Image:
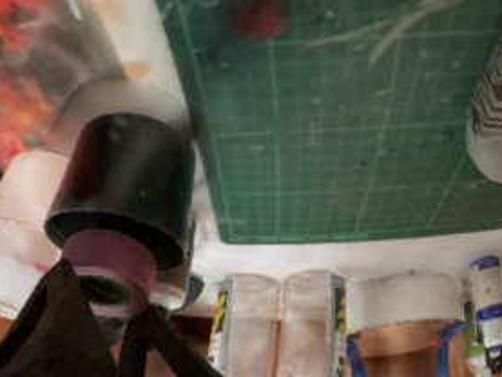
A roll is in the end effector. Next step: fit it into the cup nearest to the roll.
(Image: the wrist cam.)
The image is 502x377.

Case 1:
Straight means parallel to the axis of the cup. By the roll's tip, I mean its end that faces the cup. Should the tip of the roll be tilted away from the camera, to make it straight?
No
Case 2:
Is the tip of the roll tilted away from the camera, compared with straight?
Yes
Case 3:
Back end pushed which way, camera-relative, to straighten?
Away from the camera.
